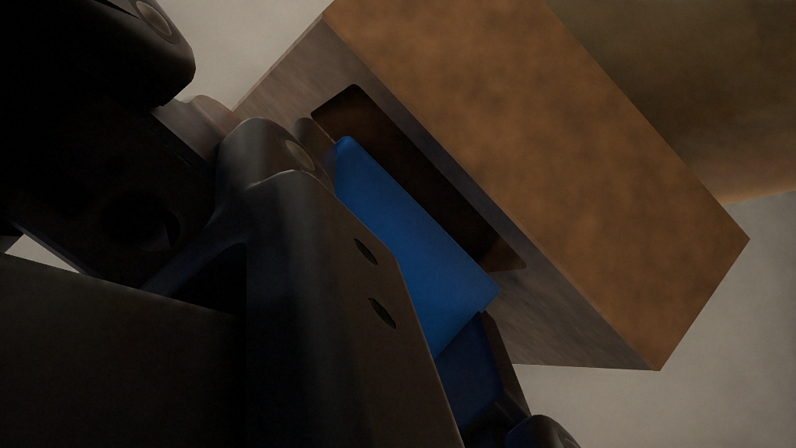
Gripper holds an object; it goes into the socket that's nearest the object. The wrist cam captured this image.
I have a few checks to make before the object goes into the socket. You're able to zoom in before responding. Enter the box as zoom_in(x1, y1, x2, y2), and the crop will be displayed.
zoom_in(230, 0, 620, 390)
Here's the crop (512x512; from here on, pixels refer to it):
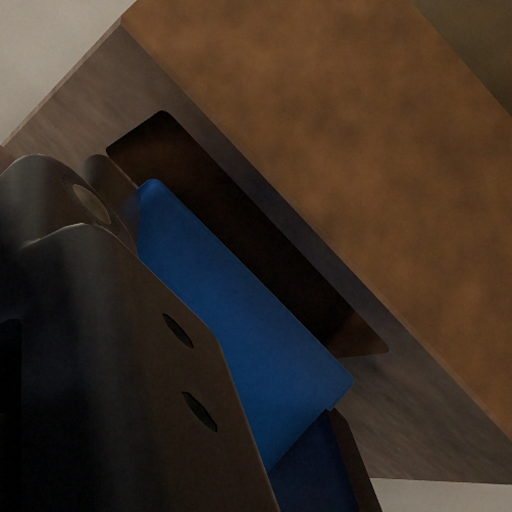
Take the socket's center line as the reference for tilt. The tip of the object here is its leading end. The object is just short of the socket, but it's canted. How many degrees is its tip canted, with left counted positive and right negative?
-2°
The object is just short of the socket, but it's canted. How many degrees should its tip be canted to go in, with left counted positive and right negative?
+2°
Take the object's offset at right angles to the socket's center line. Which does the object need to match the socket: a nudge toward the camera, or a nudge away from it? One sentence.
It needs a nudge toward the camera.
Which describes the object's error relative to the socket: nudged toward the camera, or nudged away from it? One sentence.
It's nudged away from the camera.
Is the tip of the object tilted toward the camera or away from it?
toward
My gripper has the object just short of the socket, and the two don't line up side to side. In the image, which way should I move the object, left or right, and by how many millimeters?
Left, 3 mm
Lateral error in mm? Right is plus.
3 mm
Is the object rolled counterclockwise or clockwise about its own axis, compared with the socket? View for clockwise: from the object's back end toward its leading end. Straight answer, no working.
counterclockwise
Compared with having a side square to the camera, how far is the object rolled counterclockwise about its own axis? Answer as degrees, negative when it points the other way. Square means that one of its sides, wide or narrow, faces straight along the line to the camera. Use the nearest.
-7
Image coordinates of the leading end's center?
(238, 285)
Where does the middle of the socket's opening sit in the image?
(242, 246)
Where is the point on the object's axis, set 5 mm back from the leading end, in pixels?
(209, 315)
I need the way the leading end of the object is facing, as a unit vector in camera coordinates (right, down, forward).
[0.66, -0.70, 0.28]
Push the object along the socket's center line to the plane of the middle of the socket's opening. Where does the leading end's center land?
(250, 271)
